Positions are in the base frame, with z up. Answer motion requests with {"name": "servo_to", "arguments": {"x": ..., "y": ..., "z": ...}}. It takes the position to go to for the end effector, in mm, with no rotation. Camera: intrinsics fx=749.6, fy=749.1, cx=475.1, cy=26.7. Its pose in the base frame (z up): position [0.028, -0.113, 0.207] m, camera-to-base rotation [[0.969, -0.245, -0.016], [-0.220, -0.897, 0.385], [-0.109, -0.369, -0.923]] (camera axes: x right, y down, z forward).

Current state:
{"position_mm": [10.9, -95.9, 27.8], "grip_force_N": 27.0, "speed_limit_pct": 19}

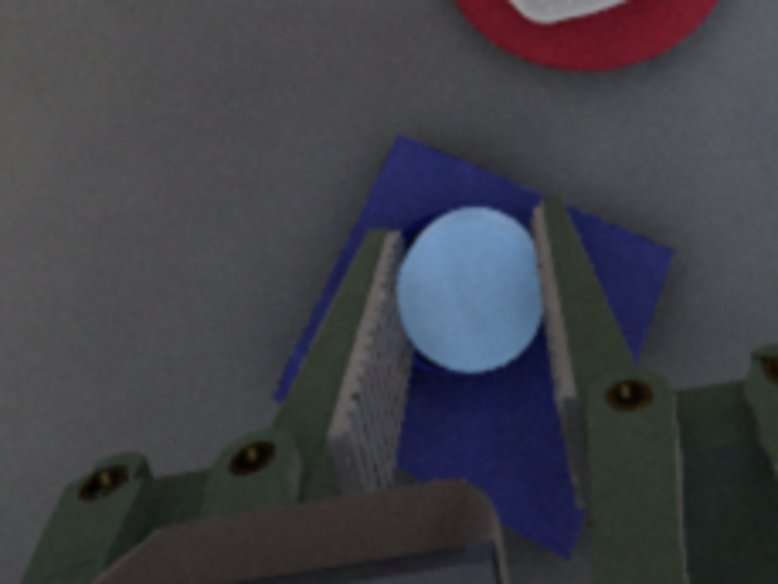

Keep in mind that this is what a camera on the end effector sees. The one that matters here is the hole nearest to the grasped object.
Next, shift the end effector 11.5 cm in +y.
{"name": "servo_to", "arguments": {"x": 10.9, "y": 19.1, "z": 27.8}}

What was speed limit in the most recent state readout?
19%
